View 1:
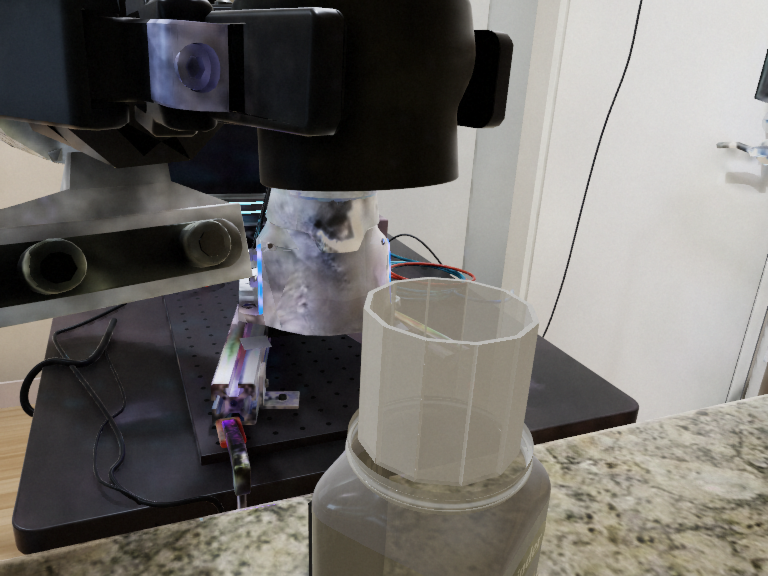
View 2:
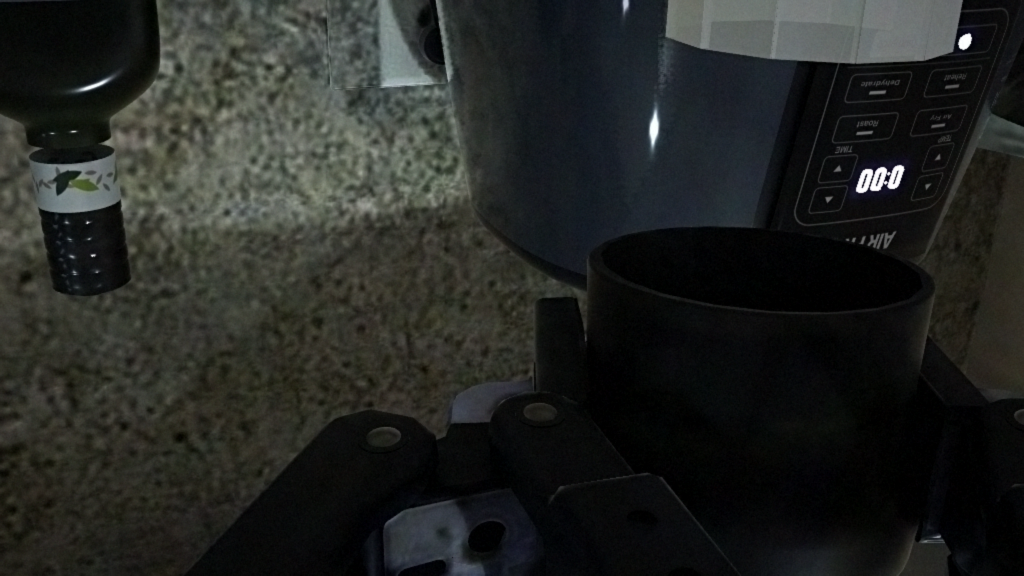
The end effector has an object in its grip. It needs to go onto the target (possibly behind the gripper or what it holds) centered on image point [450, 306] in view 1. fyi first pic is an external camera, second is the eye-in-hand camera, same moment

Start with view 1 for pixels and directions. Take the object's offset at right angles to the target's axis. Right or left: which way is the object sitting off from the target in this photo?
left
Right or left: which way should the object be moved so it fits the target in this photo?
right
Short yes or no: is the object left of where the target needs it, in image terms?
Yes
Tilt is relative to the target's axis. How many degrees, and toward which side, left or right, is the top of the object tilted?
4 degrees, left
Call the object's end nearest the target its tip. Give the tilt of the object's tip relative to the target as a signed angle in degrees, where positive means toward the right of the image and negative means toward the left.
+4°
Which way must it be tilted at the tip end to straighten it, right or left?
left
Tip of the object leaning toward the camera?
Yes
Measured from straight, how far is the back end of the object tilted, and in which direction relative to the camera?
4°, away from the camera
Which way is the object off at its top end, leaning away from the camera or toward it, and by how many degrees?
Away from the camera, 4°
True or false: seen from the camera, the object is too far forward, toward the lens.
False
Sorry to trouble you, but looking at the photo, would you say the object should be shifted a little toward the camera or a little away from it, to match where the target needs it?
toward
